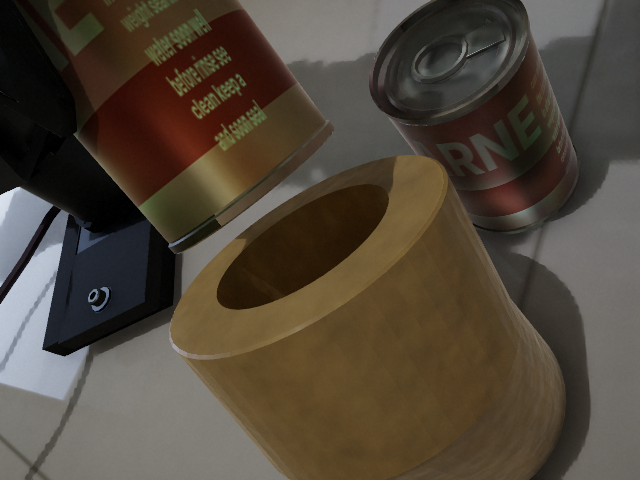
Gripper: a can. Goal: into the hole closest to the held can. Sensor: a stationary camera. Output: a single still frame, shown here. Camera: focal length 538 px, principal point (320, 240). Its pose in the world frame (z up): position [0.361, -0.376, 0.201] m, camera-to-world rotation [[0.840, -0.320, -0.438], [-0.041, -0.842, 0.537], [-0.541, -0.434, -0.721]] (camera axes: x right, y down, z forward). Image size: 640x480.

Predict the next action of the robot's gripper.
Swing the can's back end 5° to the right and 8° nearer to the camera, pivoting on its leading end. Shift the can 2 mm to the right. Then slide it straight in.
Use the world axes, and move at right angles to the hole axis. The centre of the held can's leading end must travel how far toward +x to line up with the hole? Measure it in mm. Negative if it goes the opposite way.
+2
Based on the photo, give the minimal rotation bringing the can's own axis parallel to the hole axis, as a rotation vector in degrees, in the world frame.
[4, 7, -4]
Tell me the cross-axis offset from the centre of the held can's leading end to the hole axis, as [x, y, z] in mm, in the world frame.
[2.1, 1.1, -0.6]
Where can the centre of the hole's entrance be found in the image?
(299, 241)
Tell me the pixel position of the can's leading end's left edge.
(175, 252)
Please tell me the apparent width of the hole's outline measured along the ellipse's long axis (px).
201 px
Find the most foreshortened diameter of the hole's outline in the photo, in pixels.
70 px
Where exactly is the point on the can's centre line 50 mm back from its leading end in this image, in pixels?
(126, 29)
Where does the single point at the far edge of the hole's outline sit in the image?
(283, 217)
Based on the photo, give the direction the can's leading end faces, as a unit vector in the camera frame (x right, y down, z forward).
[0.60, 0.76, 0.24]
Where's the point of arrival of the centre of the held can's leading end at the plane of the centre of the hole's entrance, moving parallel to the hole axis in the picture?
(292, 246)
